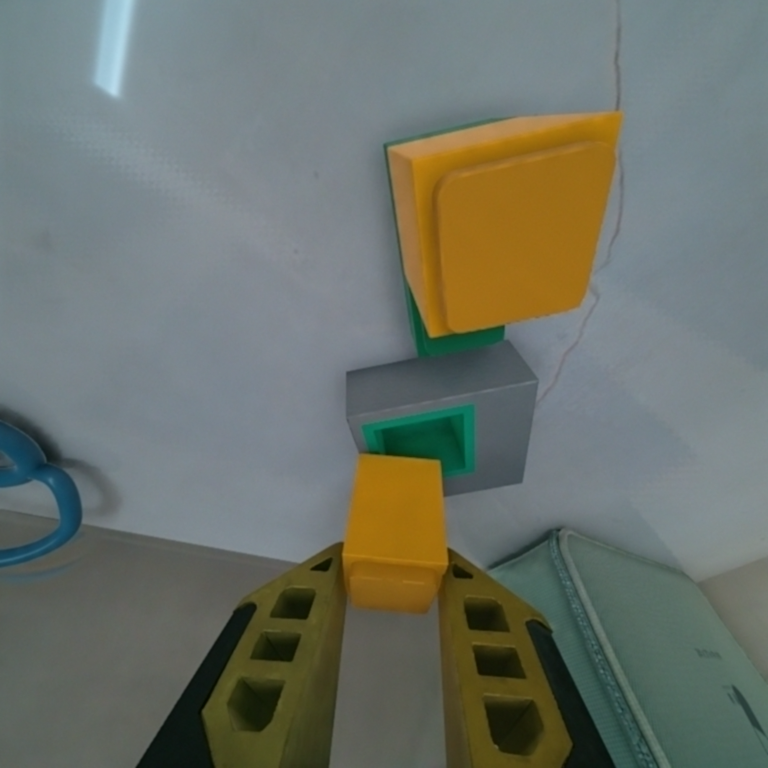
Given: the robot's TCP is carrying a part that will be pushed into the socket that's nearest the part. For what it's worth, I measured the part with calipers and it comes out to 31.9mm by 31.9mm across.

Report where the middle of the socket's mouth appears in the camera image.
(422, 450)

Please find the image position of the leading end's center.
(396, 480)

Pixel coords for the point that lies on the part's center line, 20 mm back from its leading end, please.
(394, 526)

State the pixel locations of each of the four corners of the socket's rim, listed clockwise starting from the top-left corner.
(373, 430), (463, 413), (465, 468), (388, 482)

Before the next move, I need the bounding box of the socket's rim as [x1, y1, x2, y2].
[373, 413, 465, 482]

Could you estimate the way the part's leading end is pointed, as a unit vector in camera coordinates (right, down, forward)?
[0.07, -0.62, 0.78]

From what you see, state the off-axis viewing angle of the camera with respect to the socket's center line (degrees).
51.5

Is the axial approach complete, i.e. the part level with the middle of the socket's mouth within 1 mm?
No

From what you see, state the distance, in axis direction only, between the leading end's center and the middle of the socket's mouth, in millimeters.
6.8

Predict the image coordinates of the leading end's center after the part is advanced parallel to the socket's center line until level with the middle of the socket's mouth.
(394, 467)

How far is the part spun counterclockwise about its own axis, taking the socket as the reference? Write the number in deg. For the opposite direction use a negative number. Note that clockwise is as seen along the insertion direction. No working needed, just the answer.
-12.9

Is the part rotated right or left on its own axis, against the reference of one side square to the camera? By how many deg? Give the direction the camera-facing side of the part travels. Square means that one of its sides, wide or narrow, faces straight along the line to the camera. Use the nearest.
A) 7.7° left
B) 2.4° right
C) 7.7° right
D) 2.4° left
B

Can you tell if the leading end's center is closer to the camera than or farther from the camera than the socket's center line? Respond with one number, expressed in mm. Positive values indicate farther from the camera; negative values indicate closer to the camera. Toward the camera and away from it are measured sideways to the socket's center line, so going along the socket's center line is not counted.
8.0

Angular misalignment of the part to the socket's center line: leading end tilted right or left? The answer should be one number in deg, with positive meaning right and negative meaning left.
8.9

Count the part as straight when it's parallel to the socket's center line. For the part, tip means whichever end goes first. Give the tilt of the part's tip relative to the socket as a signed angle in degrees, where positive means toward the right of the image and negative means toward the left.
+8.9°

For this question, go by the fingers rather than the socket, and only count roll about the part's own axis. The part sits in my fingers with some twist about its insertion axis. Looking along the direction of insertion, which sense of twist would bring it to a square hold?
Counterclockwise

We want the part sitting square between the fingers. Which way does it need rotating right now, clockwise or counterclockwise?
It needs rotating counterclockwise, by 5.3°.
